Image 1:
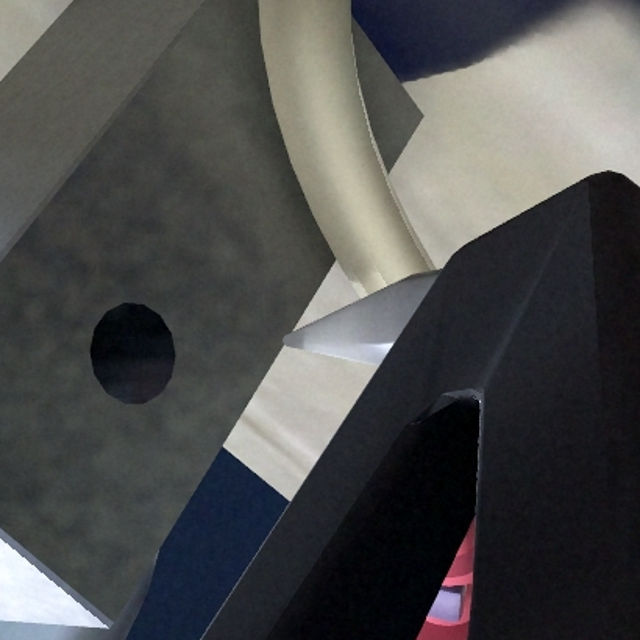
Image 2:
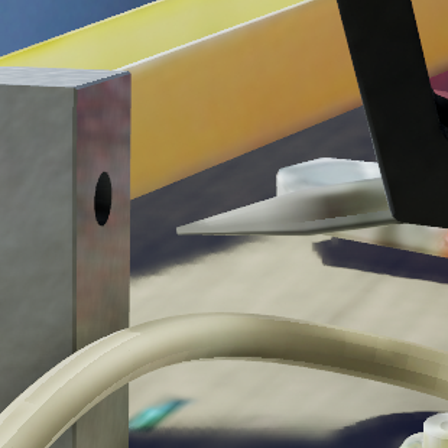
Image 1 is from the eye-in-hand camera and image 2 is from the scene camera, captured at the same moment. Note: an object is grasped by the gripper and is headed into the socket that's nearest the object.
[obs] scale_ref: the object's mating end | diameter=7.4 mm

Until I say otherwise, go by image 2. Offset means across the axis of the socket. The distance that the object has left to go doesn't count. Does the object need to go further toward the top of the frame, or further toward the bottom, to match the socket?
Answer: Further toward the top

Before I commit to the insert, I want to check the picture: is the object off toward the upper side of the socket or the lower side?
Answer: It's off toward the lower side in the picture.

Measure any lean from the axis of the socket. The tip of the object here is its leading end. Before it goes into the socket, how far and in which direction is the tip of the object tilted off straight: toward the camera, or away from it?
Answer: 8° toward the camera

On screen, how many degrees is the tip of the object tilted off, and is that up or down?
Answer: 12°, down

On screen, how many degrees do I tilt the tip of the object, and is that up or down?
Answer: 12°, up

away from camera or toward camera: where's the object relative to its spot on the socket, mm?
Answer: toward camera, 3 mm
